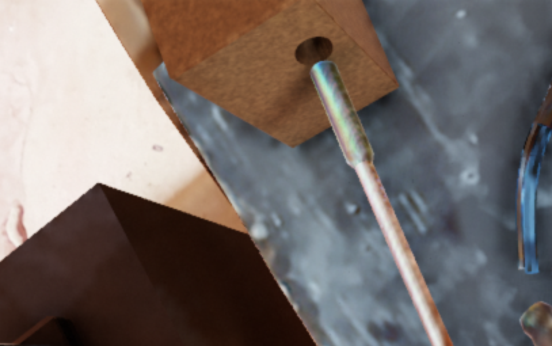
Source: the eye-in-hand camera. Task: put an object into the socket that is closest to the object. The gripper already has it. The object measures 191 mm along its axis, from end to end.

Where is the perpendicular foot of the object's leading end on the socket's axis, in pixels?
(316, 56)

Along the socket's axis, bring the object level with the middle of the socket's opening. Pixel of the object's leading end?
(320, 63)

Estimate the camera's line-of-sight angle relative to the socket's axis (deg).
56 deg

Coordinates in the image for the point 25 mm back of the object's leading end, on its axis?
(352, 139)

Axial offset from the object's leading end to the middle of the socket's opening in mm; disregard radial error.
1.9 mm

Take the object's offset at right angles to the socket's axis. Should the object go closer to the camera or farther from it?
Closer

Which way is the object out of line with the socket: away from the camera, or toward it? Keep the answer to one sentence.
It is out of line away from the camera.

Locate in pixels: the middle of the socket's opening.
(314, 51)

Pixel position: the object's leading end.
(322, 68)

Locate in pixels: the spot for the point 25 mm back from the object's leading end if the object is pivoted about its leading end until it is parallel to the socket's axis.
(351, 138)

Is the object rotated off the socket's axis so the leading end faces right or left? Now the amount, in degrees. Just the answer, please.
0 deg
